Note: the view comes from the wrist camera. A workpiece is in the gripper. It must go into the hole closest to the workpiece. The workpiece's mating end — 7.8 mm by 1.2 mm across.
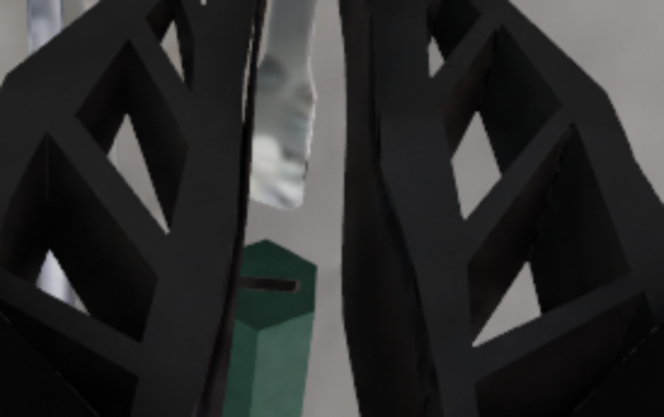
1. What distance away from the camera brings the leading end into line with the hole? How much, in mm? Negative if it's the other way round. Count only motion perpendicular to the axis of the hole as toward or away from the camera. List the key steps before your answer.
Leading end at (269, 203), hole at (262, 283)
Gap along the axis ≈ 19.2 mm
Pushed straight in, it lands at (259, 307)
Its miss has a component of 24.2 px nearer to the camera
Scale that way ≈ 5.99 px/mm
Offset = 24.2 / 5.99 = 4.0 mm
Answer: 4.0
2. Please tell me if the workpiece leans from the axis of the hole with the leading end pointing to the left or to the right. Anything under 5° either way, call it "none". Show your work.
Leading end at (269, 203)
30 mm back along its center line: (292, 18)
If it were straight, that would be at (287, 11)
The difference has a component of 5.2 px to the right
At about 9.19 px/mm, that's 5.2 / 9.19 = 0.6 mm
Its tail end leans asin(0.6 / 30) = 1° that way, so its leading end points to the left
Answer: none
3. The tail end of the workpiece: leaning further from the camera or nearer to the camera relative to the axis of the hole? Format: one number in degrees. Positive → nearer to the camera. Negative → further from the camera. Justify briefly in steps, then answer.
If it were straight, the workpiece would be seen about 44° from end-on
It's seen about 42° from end-on
Its tail end leans 44 - 42 = 2° nearer to the camera, so its leading end points further from the camera
Answer: 2
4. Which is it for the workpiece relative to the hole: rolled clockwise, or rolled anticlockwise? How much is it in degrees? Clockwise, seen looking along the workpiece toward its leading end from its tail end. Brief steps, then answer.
Across its leading end, its midline runs from (239, 193) to (299, 213)
Matched to the hole, that would run from (236, 199) to (301, 206)
So it's rolled about 17° clockwise
Answer: 17° clockwise
